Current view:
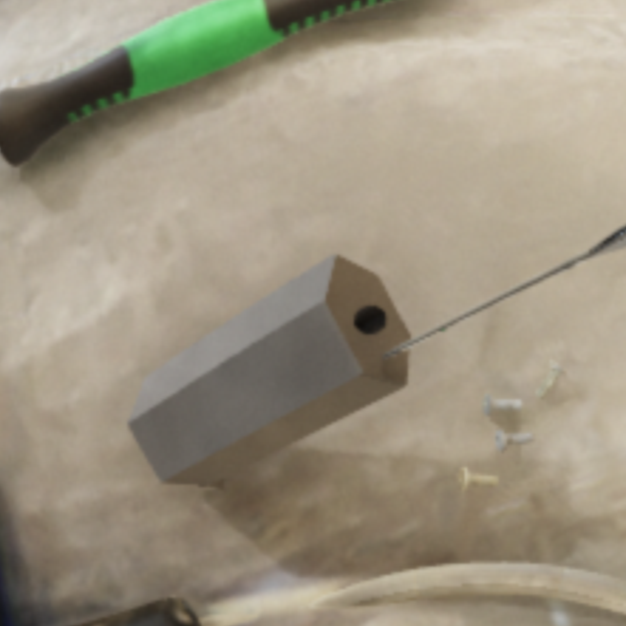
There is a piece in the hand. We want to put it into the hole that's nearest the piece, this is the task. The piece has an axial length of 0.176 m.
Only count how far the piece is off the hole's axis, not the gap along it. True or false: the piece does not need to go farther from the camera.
False

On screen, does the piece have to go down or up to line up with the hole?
Up

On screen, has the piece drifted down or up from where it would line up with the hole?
Down
